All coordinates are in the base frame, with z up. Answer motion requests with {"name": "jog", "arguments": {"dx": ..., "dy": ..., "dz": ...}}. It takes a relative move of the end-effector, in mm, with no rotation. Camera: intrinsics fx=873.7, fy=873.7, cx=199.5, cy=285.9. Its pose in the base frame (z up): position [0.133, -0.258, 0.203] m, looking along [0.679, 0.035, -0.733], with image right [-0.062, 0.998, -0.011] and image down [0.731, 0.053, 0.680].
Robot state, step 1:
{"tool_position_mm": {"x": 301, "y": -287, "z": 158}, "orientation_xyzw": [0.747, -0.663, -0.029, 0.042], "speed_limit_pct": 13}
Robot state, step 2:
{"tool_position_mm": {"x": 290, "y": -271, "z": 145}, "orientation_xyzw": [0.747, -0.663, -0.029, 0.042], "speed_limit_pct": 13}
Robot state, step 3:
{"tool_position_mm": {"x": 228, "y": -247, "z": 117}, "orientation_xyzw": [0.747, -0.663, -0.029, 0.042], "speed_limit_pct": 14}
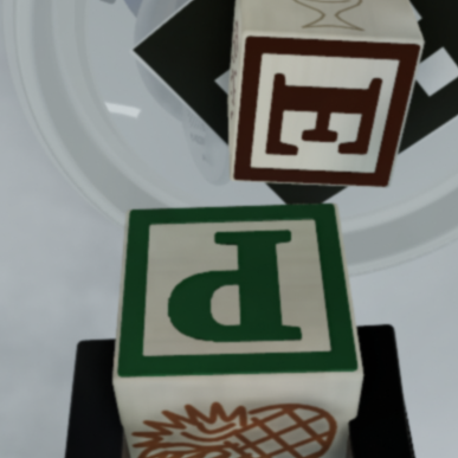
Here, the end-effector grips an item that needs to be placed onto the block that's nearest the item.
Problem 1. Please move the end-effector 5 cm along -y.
{"name": "jog", "arguments": {"dx": 0, "dy": -50, "dz": 0}}
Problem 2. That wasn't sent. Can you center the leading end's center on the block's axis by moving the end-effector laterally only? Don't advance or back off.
{"name": "jog", "arguments": {"dx": -9, "dy": 15, "dz": 0}}
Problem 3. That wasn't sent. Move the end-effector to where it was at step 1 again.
{"name": "jog", "arguments": {"dx": 73, "dy": -40, "dz": 41}}
